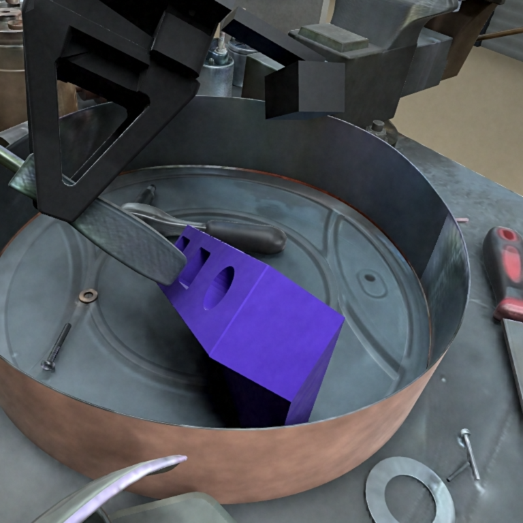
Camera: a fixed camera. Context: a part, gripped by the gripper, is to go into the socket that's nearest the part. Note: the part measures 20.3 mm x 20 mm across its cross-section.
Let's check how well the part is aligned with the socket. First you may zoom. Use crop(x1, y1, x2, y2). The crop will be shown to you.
crop(40, 160, 260, 380)
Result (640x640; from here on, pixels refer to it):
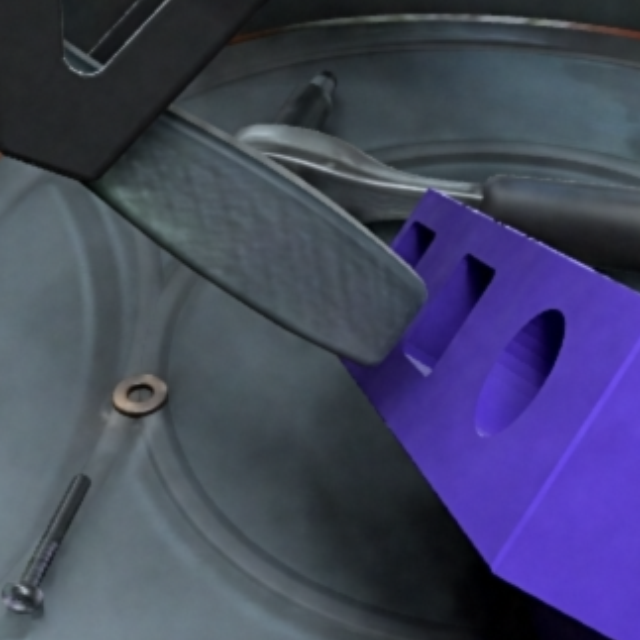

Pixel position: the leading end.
(401, 324)

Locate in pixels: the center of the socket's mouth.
(447, 312)

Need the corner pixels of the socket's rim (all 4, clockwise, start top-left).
(466, 251), (497, 271), (427, 378), (401, 350)

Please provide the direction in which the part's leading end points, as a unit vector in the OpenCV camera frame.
[0.74, 0.54, 0.40]

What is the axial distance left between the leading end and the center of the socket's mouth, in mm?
6.8

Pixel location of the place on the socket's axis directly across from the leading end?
(415, 291)

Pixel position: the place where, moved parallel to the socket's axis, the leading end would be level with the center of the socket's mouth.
(434, 345)

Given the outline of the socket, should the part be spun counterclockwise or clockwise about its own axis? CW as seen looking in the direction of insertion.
counterclockwise

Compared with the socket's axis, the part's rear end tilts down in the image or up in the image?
up

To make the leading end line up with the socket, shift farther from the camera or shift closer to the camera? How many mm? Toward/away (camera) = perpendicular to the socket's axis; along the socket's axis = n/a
3.6 mm farther

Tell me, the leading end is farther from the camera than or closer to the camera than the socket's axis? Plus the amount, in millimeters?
3.6 mm closer

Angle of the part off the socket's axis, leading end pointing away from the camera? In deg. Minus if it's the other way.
0

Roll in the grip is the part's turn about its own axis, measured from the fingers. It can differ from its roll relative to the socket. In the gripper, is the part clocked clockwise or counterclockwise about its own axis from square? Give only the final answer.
clockwise

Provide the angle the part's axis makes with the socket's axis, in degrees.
2
